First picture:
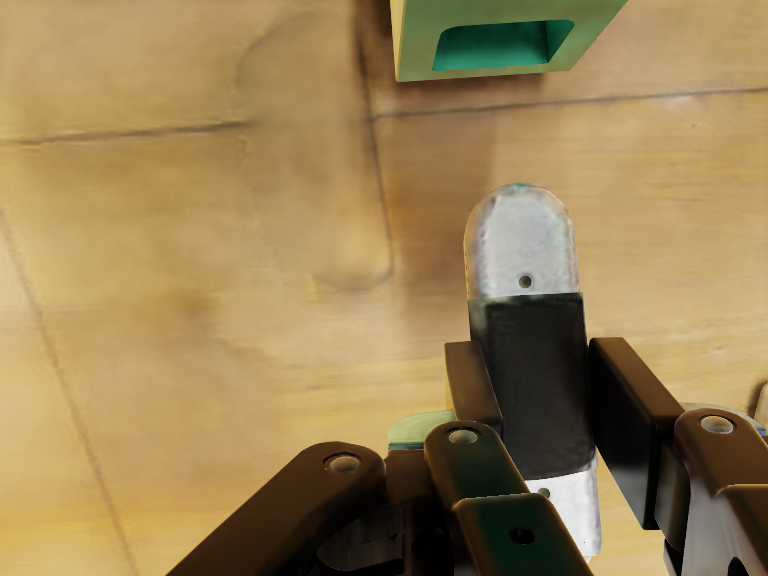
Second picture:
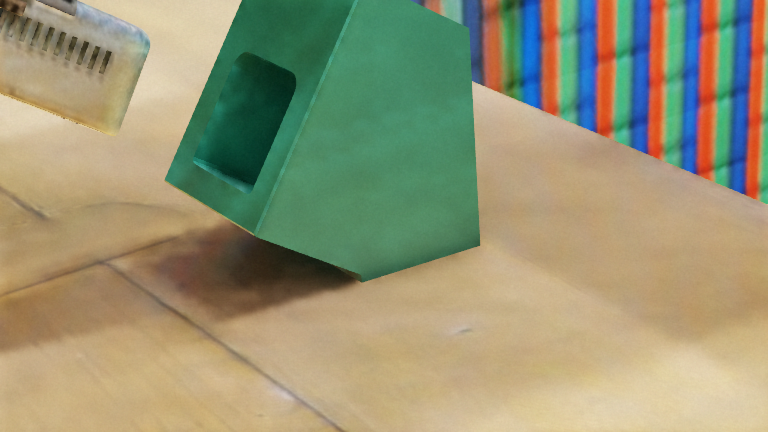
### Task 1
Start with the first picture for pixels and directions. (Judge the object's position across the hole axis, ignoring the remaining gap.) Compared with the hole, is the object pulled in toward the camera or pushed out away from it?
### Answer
Pushed out
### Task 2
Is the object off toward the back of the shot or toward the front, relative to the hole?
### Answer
Toward the back
